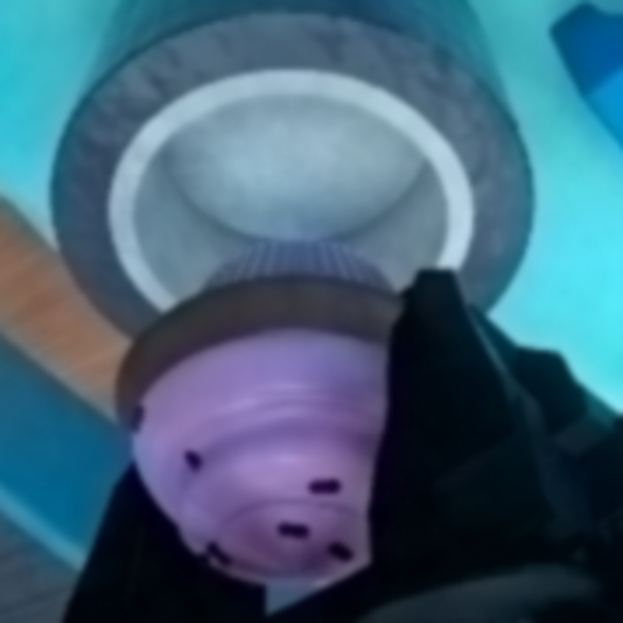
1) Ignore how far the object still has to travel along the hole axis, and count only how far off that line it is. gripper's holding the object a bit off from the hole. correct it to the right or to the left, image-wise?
to the left

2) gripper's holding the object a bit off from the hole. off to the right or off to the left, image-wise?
to the right

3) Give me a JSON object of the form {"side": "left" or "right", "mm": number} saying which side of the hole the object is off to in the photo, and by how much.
{"side": "right", "mm": 1.3}

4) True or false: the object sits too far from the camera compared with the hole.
True

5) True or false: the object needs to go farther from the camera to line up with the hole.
False
